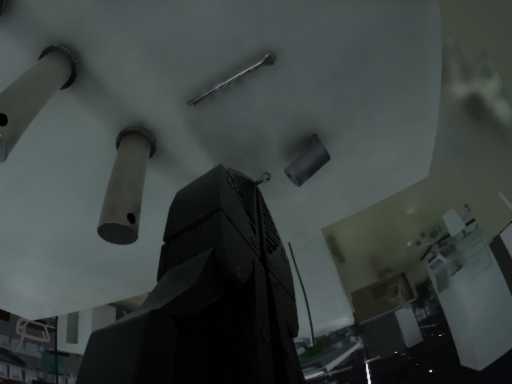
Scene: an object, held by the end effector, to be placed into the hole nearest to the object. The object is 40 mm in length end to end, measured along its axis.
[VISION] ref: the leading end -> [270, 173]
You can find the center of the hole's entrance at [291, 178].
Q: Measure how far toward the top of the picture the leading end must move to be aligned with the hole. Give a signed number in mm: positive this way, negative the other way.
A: -11.2
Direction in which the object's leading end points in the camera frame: [0.82, -0.57, 0.04]
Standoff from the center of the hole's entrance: 8.6 mm
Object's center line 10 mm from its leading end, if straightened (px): [258, 183]
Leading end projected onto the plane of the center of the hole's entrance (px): [280, 165]
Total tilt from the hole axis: 6°
